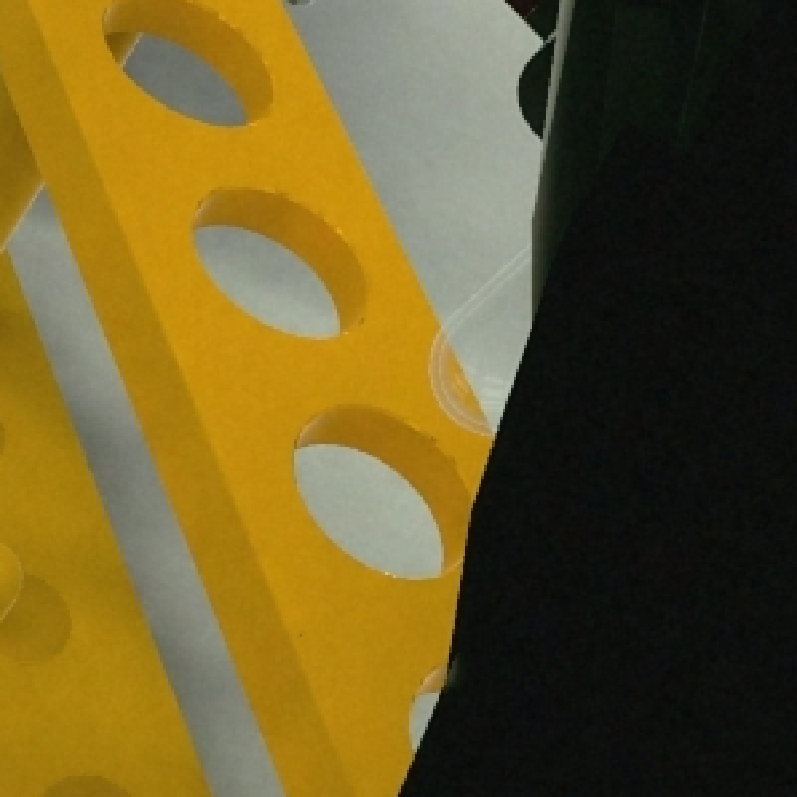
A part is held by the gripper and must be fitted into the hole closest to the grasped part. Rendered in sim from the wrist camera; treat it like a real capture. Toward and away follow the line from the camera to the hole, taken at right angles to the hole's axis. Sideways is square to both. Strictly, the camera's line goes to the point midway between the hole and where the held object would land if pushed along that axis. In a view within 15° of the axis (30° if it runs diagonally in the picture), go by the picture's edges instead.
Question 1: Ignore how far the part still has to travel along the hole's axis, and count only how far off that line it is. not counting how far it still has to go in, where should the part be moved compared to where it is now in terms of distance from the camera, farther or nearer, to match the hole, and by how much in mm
nearer, 5.1 mm

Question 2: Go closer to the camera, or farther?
Closer.

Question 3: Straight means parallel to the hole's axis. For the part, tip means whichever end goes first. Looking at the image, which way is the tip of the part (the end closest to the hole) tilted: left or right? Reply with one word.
left

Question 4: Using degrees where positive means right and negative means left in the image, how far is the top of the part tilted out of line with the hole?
6°

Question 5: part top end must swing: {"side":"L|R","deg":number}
{"side":"L","deg":6}

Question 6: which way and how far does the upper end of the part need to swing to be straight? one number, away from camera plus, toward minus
-16°

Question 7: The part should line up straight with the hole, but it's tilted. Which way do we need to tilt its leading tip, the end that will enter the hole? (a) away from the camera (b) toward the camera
a

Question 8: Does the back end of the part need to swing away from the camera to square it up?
No
